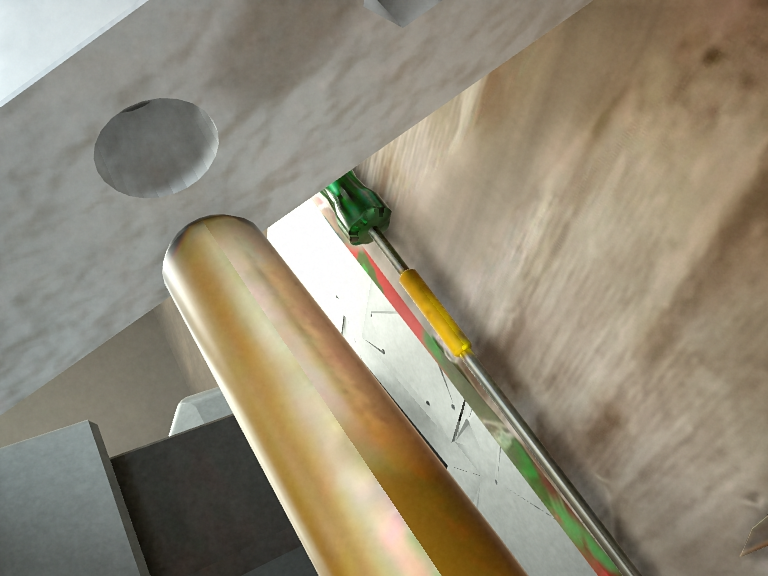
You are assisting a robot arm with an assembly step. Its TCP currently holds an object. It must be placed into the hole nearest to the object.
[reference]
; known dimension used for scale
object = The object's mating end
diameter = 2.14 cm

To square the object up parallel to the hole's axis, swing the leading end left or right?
Right
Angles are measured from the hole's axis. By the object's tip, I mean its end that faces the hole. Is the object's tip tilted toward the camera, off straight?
No.
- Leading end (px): (209, 250)
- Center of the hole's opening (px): (159, 151)
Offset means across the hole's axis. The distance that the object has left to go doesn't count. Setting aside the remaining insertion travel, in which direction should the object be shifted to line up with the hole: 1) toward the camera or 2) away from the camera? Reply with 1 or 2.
1
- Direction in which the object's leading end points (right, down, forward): [-0.54, -0.63, 0.55]
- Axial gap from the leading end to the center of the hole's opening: 27 mm
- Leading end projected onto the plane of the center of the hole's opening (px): (166, 163)
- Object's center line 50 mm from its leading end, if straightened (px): (322, 474)
